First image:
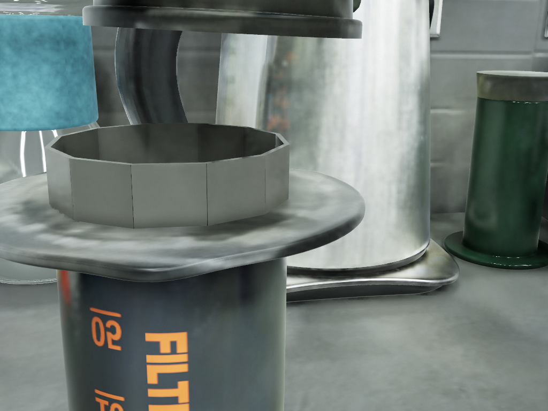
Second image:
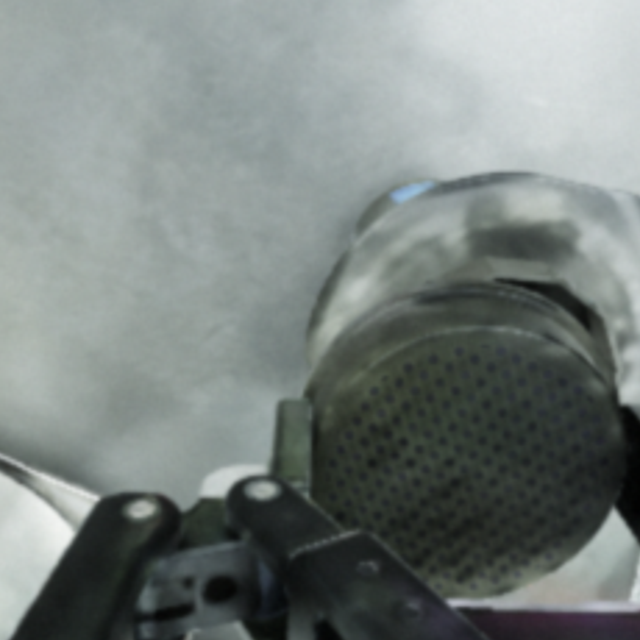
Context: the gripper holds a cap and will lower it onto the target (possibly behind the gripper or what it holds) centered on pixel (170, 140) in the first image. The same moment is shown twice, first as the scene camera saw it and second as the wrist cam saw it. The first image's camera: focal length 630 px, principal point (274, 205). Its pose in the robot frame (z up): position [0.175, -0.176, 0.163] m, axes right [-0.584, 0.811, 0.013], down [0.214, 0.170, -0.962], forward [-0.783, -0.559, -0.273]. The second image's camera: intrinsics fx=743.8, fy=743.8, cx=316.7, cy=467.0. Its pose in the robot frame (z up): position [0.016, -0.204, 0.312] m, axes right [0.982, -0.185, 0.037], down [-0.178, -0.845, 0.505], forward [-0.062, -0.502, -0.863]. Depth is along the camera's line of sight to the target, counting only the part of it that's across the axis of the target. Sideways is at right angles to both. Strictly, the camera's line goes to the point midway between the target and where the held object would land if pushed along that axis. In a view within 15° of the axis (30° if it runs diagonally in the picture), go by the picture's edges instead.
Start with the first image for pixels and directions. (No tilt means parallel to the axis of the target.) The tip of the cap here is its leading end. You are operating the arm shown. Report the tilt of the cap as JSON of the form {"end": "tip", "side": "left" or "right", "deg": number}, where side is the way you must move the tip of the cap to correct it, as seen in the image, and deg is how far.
{"end": "tip", "side": "right", "deg": 2}
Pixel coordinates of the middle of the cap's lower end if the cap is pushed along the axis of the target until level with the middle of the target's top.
(225, 133)
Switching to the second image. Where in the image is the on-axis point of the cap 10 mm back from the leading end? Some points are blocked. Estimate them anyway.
(460, 459)
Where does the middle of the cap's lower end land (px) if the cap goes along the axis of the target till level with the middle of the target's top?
(432, 389)
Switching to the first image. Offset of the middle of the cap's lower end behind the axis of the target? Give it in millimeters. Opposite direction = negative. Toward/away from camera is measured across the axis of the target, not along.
10.8
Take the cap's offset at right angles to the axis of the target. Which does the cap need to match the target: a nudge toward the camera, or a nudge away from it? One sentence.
It needs a nudge toward the camera.
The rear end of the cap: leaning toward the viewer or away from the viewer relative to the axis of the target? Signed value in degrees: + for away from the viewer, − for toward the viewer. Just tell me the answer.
1
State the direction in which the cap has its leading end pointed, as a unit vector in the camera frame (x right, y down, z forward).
[-0.04, 0.96, 0.26]
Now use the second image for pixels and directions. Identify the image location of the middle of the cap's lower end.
(452, 438)
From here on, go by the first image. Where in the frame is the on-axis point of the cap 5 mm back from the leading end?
(225, 14)
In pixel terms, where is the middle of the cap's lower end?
(224, 33)
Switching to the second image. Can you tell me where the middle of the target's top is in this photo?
(502, 389)
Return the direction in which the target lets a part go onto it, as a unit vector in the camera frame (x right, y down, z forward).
[-0.04, -0.50, 0.86]
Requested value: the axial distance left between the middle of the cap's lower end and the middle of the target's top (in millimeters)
27.3
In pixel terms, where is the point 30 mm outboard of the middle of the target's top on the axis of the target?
(535, 444)
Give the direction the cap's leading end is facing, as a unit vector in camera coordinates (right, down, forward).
[-0.01, -0.50, 0.87]
